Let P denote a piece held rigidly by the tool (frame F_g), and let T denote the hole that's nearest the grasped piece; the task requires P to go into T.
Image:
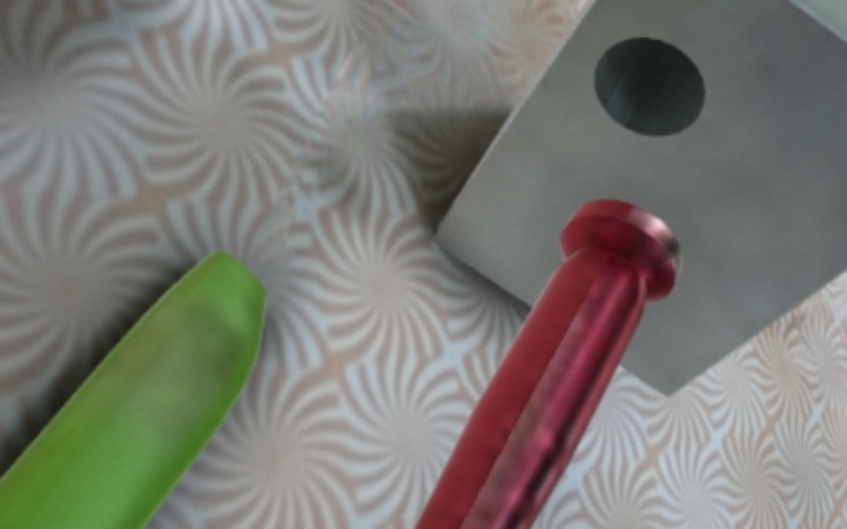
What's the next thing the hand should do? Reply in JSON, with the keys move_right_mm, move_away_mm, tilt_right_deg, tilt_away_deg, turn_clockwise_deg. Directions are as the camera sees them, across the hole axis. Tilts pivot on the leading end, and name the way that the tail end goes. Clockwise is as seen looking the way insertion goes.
{"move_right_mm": -5.5, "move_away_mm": -0.1, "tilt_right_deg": 3, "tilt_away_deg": -5, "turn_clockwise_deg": 0}
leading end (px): [628, 239]
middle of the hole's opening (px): [648, 88]
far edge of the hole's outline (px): [629, 130]
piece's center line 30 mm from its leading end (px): [510, 456]
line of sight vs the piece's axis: 50°
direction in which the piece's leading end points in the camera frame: [0.44, -0.73, 0.53]
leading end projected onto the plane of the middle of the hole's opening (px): [687, 107]
